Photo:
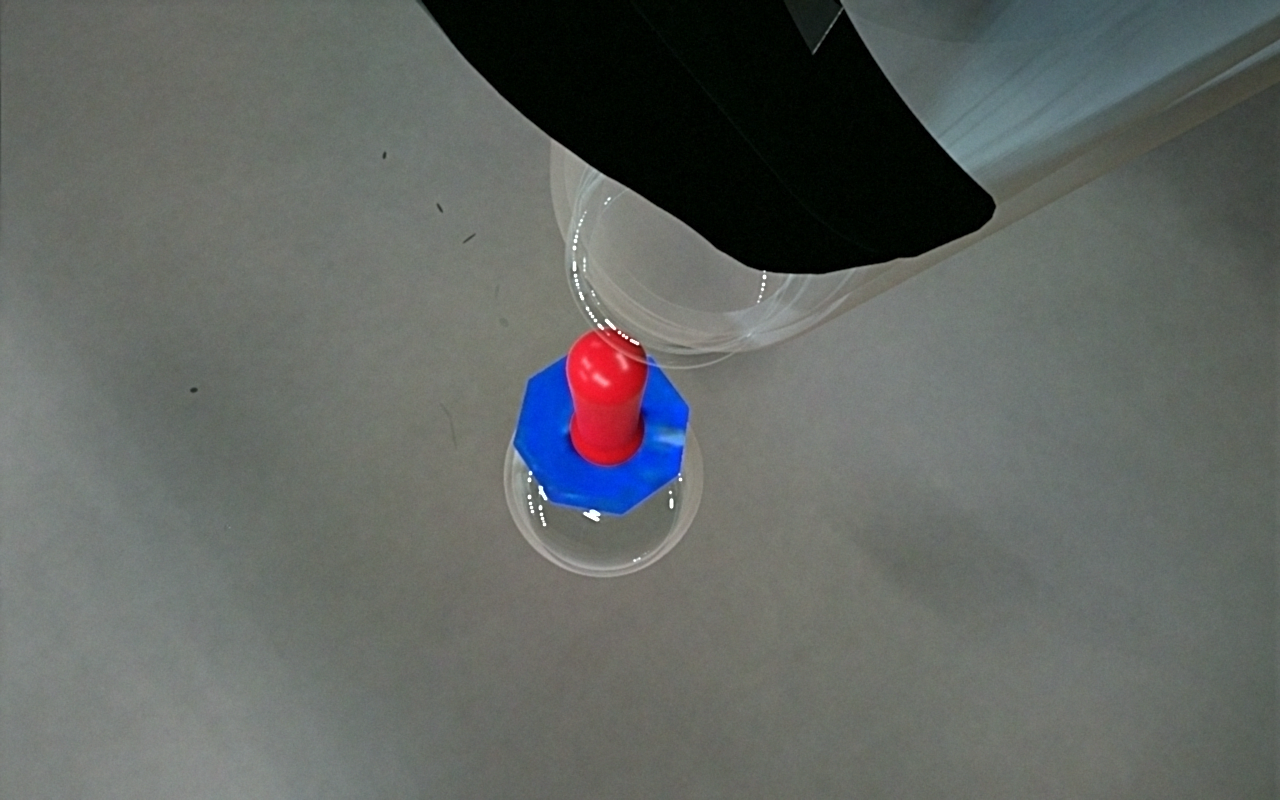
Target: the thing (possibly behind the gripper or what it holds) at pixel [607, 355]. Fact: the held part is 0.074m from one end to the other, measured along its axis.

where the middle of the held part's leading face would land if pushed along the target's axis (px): (655, 355)
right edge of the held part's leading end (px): (777, 278)
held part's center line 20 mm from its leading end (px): (726, 177)
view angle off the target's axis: 22°

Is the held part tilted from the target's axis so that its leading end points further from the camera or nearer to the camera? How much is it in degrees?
10° further

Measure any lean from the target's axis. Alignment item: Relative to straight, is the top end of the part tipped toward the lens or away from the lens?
The top end is tipped 10° toward the lens.

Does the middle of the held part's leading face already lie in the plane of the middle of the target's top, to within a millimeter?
no
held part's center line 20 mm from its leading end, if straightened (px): (699, 132)
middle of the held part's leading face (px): (673, 263)

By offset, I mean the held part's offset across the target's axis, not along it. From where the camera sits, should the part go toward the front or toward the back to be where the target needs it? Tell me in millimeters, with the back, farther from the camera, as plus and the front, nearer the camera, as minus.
-1 mm

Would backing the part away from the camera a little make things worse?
Yes
